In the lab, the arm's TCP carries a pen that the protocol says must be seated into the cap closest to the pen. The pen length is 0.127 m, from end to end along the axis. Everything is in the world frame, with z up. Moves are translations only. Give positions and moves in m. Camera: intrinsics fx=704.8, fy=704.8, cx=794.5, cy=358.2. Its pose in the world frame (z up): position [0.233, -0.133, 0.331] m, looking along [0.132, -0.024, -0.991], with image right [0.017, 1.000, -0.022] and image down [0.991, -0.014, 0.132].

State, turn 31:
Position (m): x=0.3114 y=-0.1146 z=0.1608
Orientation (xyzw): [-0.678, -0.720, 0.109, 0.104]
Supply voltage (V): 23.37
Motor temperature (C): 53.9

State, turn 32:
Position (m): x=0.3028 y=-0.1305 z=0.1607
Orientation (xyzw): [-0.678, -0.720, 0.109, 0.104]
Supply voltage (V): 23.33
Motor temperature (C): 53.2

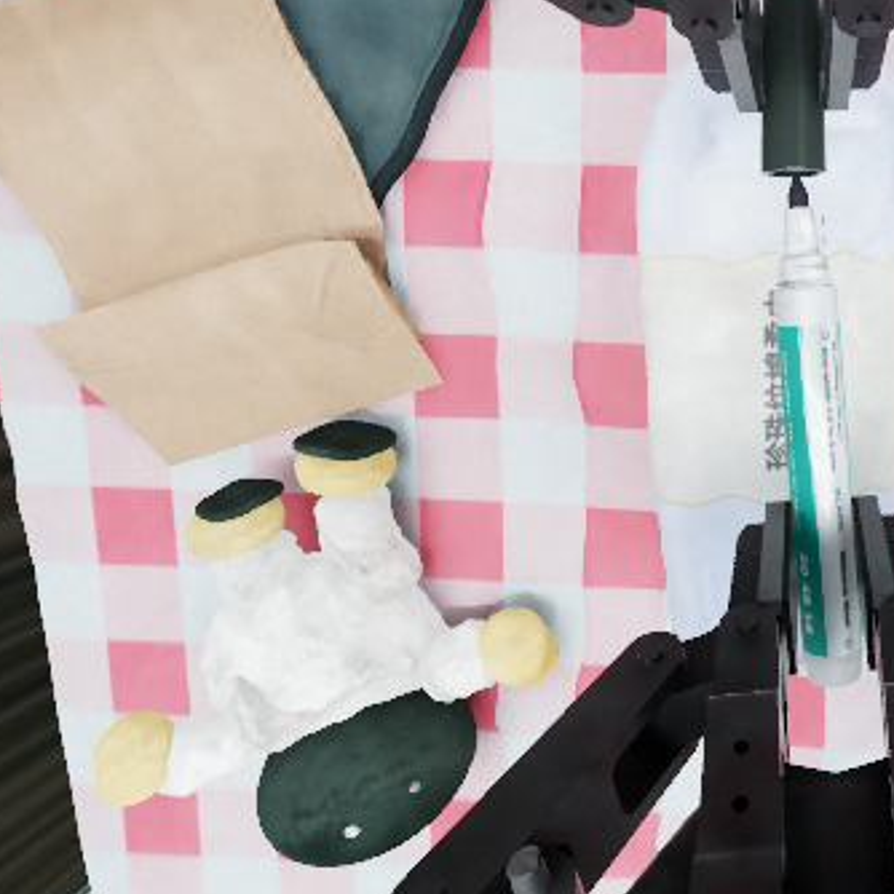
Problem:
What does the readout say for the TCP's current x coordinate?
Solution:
0.3028

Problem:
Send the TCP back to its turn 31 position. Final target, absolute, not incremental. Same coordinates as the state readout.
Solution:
x=0.3114 y=-0.1146 z=0.1608
